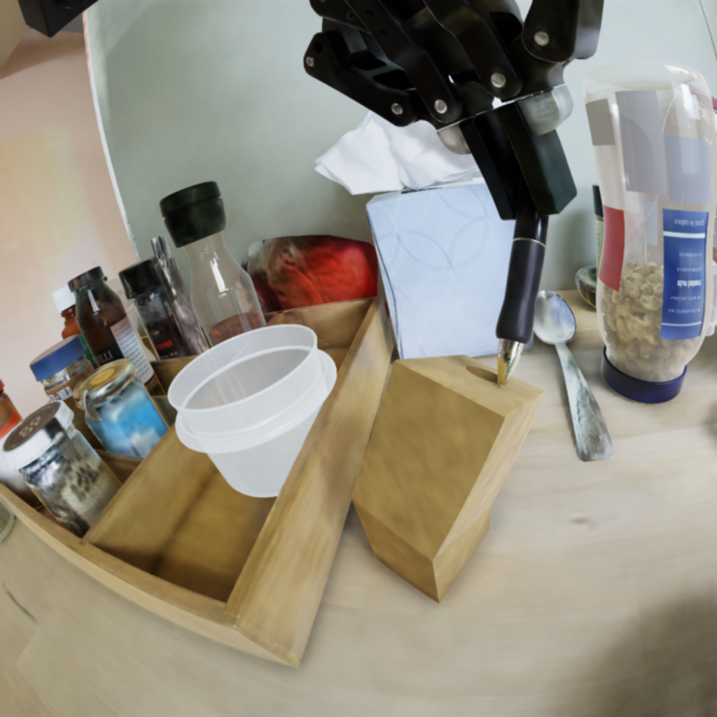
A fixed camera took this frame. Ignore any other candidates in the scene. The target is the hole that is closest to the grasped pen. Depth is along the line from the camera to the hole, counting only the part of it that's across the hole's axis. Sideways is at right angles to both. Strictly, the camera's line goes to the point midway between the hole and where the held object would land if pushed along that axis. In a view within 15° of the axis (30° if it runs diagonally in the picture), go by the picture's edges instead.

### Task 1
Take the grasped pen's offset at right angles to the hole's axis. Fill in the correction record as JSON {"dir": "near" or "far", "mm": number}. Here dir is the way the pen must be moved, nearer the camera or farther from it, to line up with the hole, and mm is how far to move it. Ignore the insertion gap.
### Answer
{"dir": "far", "mm": 10.4}
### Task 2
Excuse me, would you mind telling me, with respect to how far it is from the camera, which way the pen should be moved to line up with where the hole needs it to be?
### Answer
Farther from the camera
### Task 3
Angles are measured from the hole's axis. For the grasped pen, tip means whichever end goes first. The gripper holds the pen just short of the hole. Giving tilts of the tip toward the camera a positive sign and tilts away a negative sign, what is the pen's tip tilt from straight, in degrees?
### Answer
+9.4°
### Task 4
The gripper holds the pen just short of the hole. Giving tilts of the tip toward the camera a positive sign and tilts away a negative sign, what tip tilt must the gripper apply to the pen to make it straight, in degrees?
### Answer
-9.4°
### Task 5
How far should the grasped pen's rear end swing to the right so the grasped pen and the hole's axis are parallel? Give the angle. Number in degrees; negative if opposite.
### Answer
6.9
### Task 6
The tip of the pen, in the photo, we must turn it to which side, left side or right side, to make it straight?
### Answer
left
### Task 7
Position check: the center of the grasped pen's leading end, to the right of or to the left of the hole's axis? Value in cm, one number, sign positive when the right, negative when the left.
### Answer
0.61
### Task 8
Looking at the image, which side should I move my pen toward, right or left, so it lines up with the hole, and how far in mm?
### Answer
Left, 6.1 mm
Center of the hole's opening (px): [486, 374]
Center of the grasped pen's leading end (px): [501, 384]
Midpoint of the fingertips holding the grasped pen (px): [539, 206]
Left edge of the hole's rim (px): [465, 366]
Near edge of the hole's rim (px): [484, 379]
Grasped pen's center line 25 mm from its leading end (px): [518, 308]
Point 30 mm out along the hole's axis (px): [513, 292]
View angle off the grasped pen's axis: 86.4 degrees
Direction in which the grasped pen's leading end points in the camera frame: [-0.21, 0.97, 0.09]
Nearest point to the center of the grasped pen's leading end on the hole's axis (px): [487, 371]
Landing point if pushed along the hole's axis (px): [500, 387]
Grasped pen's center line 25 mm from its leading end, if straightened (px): [527, 309]
